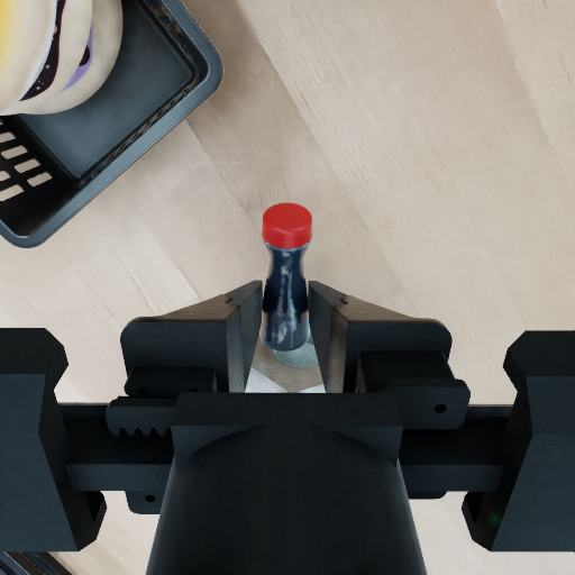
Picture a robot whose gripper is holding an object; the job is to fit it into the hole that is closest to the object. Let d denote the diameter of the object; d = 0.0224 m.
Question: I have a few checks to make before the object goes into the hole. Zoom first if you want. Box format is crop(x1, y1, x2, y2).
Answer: crop(140, 110, 420, 390)
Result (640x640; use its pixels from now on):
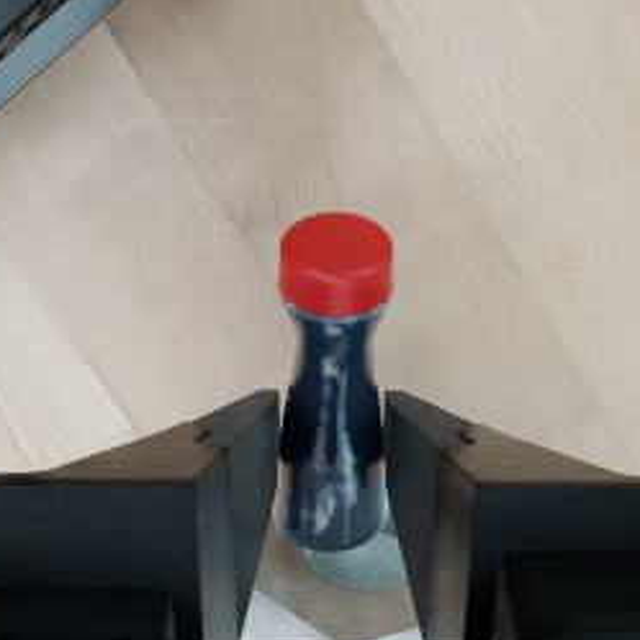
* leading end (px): [330, 509]
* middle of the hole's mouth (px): [367, 540]
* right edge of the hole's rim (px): [432, 542]
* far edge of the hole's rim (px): [367, 496]
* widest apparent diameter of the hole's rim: 130 px
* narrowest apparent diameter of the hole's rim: 93 px
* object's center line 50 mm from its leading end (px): [335, 306]
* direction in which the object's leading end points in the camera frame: [-0.02, 0.72, 0.69]
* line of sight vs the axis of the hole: 45°
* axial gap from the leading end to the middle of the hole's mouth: 5.8 mm
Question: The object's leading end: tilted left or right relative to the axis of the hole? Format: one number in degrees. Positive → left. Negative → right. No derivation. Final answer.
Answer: +1
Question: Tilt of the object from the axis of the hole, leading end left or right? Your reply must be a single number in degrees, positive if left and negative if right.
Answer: +1
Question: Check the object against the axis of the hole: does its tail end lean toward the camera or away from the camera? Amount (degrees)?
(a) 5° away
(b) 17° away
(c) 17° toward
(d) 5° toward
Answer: d
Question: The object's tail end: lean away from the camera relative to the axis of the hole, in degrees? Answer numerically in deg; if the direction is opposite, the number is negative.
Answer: -5
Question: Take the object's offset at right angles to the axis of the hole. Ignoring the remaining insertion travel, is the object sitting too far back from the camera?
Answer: Yes.
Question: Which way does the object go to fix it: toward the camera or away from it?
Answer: Toward the camera, 2.5 mm.
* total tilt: 5°
